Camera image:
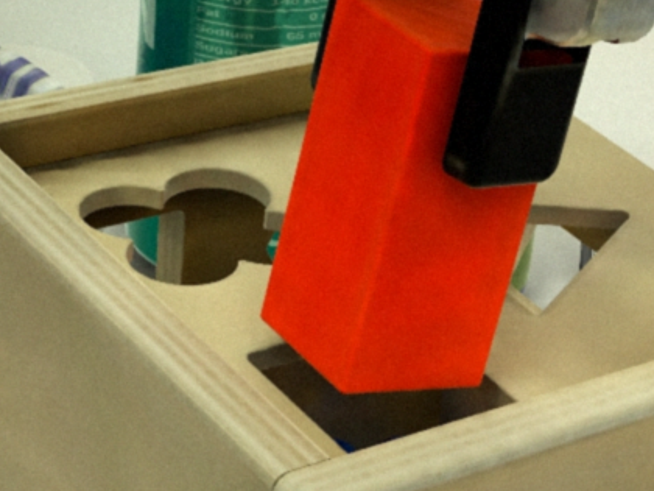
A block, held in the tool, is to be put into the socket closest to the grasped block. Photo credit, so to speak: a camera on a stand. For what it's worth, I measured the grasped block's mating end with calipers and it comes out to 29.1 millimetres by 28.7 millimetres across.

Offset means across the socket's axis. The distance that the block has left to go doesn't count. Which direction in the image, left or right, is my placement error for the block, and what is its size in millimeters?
Left, 2.9 mm
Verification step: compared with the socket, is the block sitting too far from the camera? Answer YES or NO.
YES
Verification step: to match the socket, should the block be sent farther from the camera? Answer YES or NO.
NO
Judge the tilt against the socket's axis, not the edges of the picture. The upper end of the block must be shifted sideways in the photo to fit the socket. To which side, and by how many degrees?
Left, 8°
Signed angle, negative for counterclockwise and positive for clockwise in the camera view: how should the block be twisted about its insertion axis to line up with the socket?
-3°
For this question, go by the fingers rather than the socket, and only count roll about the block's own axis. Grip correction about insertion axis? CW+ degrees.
-10°
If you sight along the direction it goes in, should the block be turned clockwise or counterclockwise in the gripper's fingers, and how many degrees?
Counterclockwise, 10 degrees
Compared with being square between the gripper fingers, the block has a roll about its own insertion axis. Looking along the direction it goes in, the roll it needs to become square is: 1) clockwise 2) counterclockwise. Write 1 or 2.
2
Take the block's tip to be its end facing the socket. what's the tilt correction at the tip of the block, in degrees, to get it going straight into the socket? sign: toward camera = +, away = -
-8°
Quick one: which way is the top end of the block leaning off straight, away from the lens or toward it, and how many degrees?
Away from the lens, 8°
